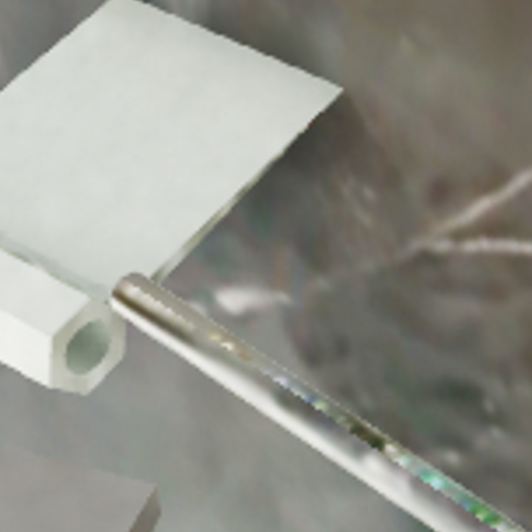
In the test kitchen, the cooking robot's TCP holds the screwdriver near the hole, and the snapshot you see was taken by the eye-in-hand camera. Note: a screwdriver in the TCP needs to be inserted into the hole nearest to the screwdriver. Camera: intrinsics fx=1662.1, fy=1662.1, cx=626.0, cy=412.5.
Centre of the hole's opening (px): (88, 347)
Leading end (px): (124, 289)
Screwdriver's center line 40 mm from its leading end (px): (384, 470)
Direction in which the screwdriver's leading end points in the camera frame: [-0.79, -0.51, 0.33]
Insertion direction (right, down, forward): [-0.83, -0.40, 0.38]
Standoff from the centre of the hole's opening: 2.0 mm
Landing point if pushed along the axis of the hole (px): (112, 282)
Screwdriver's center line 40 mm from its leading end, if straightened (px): (396, 431)

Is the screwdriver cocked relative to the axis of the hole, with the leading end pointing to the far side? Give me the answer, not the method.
No

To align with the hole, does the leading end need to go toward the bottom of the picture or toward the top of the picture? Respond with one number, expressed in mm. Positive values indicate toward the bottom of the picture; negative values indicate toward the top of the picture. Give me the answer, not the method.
7.9

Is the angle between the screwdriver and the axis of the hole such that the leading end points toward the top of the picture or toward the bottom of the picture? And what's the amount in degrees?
Up, 6 degrees
